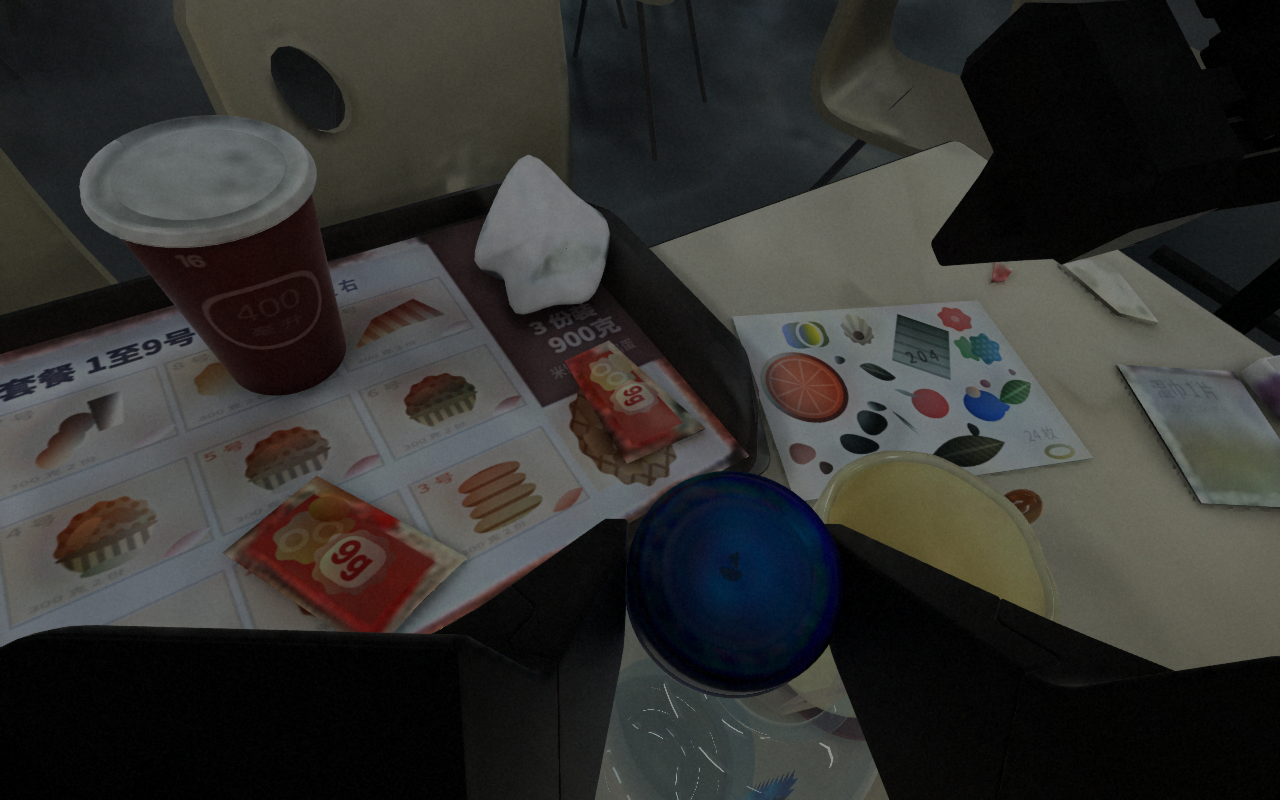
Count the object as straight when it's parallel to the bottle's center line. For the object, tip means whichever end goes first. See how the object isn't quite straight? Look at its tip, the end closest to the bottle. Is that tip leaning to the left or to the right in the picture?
Right
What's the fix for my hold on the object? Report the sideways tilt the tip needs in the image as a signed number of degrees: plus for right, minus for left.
-7°
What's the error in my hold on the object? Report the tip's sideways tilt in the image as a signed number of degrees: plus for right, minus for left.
7°
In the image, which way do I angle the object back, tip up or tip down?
Tip down
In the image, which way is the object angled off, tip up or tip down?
Tip up
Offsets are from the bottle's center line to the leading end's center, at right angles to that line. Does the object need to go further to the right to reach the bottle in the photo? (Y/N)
Y
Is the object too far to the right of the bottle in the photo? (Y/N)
N
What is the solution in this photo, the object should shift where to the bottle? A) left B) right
B
